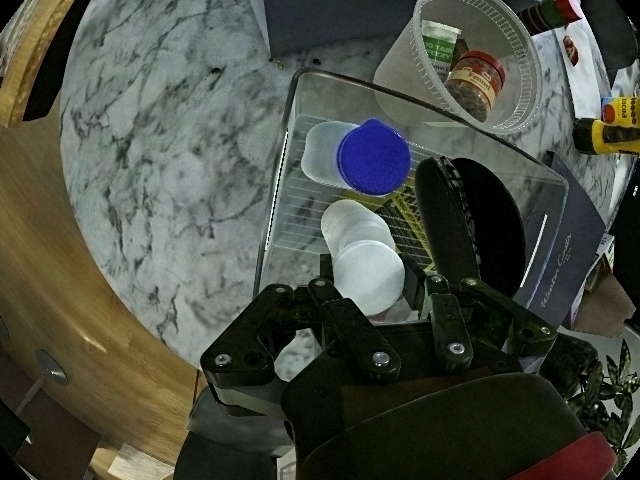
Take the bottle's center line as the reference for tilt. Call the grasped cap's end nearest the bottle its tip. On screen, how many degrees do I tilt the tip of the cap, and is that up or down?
6°, up
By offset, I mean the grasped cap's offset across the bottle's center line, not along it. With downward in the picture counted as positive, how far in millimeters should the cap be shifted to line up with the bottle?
-4.4 mm
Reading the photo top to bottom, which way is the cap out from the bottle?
Toward the bottom
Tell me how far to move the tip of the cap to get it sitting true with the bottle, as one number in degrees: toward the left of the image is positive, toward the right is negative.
5°
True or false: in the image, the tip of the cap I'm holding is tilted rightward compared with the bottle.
True
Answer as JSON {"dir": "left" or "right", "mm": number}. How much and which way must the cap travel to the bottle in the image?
{"dir": "right", "mm": 11.1}
